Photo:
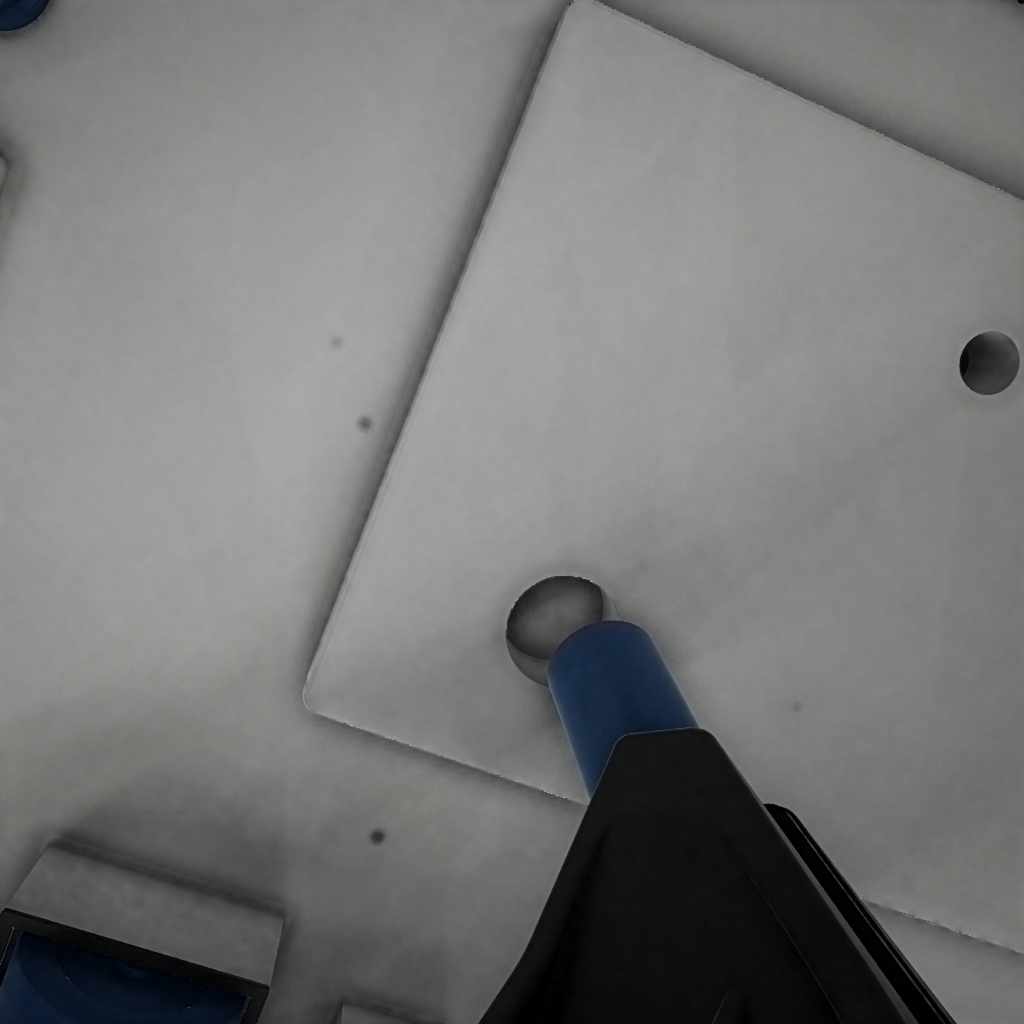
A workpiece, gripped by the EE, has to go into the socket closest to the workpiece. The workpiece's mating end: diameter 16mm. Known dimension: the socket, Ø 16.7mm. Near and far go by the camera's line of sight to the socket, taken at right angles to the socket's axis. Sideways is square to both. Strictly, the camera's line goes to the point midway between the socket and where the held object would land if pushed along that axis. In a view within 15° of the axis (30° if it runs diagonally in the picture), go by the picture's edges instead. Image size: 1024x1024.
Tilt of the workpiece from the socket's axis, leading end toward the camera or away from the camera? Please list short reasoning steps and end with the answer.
If it were straight, the workpiece would be seen about 21° from end-on
It's seen about 41° from end-on
Its tail end leans 41 - 21 = 20° away from the camera, so its leading end points toward the camera
So: toward

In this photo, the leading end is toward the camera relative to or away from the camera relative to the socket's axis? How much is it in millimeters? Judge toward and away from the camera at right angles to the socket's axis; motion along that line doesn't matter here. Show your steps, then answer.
Leading end at (601, 665), socket at (563, 632)
Gap along the axis ≈ 7.0 mm
Pushed straight in, it lands at (593, 651)
Its miss has a component of 30.5 px away from the camera
Scale that way ≈ 6.54 px/mm
Offset = 30.5 / 6.54 = 4.7 mm
So: 4.7 mm away
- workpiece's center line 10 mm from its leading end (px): (622, 711)
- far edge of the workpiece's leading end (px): (624, 702)
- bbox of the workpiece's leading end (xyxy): [546, 618, 656, 710]
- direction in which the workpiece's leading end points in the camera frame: [-0.19, -0.48, 0.86]
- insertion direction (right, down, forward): [-0.10, -0.16, 0.98]
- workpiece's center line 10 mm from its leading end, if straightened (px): (615, 689)
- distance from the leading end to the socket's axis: 5.2 mm
